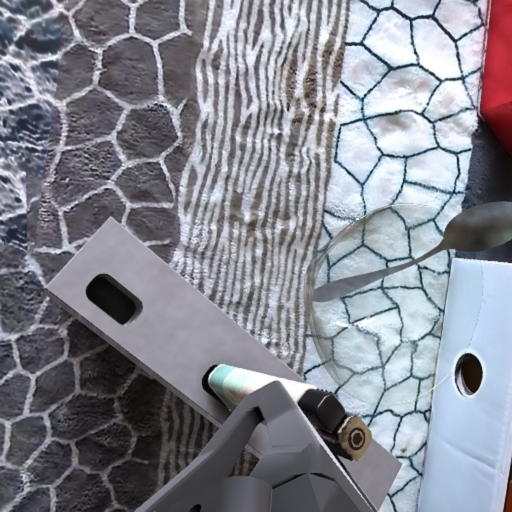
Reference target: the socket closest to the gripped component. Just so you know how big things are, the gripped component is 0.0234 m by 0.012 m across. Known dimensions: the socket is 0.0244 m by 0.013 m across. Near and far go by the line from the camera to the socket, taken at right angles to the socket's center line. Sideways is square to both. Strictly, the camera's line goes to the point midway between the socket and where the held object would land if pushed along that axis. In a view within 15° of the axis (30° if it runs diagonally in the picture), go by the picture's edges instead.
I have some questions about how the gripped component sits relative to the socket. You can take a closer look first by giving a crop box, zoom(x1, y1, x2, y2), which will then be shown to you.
zoom(140, 250, 360, 470)
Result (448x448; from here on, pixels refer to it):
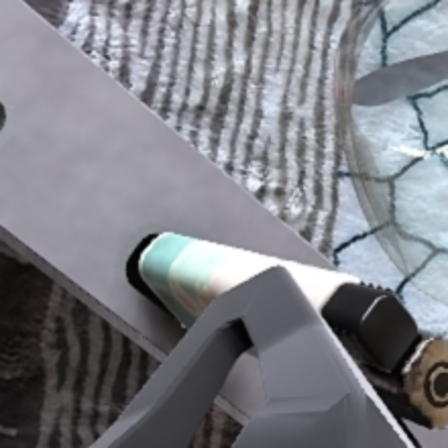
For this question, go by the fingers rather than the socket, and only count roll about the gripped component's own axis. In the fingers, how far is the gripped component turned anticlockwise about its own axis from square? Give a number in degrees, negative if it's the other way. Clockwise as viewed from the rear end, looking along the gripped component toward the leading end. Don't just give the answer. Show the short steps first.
Across its leading end, its midline runs from (162, 303) to (199, 261)
Square in the fingers, that would run from (162, 302) to (199, 262)
So it's rolled about 2° anticlockwise
Answer: 2
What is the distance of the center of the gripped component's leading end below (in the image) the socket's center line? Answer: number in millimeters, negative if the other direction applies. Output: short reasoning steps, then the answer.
Leading end at (181, 282), socket at (176, 282)
Gap along the axis ≈ 1.8 mm
Pushed straight in, it lands at (178, 281)
Its miss has a component of 1.6 px toward the top of the picture
Scale that way ≈ 4.74 px/mm
Offset = 1.6 / 4.74 = 0.3 mm
Answer: -0.3
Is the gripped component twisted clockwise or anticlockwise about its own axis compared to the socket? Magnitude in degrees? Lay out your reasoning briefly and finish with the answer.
Across its leading end, its midline runs from (162, 303) to (199, 261)
Matched to the socket, that would run from (165, 305) to (196, 258)
So it's rolled about 9° clockwise
Answer: 9 degrees clockwise
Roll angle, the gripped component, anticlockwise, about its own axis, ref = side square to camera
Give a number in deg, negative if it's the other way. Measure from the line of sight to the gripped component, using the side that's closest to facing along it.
-27
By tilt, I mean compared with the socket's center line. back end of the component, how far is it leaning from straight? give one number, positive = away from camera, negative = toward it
+5°
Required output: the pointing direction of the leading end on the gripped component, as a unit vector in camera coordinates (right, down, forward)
[-0.49, 0.09, 0.87]
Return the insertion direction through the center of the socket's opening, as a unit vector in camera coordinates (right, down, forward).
[-0.41, 0.12, 0.90]
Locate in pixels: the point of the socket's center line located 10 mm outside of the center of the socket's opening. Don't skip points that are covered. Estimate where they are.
(193, 288)
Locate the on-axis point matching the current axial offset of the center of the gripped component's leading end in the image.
(179, 283)
